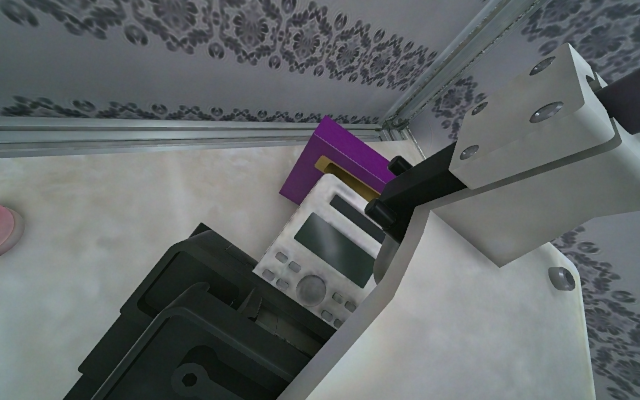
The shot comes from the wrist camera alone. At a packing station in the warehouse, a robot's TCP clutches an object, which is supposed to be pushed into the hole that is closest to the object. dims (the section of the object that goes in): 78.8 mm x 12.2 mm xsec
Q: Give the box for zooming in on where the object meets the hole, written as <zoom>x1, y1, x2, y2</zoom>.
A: <zoom>220, 100, 460, 340</zoom>
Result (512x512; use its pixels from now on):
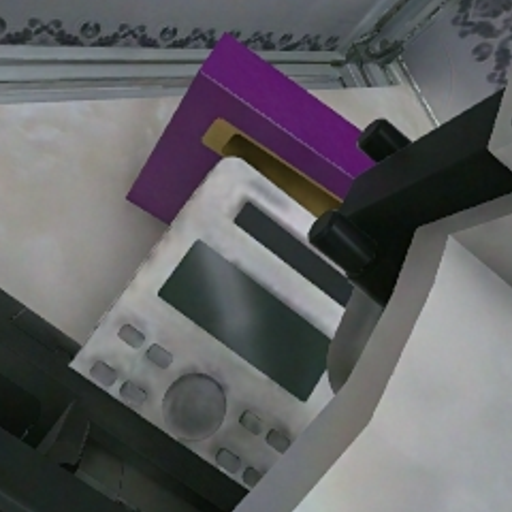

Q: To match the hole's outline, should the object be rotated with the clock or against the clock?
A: with

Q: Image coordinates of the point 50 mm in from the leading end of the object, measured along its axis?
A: [232, 339]

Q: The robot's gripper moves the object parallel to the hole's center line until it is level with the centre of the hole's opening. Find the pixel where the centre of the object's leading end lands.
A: [317, 203]

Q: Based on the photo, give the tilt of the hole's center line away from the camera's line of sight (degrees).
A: 50°

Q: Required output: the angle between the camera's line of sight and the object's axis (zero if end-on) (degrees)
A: 71°

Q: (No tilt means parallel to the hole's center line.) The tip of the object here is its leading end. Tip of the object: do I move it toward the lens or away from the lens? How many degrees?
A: Away from the lens, 18°

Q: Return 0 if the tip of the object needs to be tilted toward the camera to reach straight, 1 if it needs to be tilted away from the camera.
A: 1

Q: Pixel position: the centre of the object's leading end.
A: [312, 220]

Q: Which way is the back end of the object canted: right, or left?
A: It's canted left.

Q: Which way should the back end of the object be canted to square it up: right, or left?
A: It should be canted right.

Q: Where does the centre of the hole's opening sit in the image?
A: [318, 202]

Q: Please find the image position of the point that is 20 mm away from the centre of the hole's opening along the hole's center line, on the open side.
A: [304, 246]
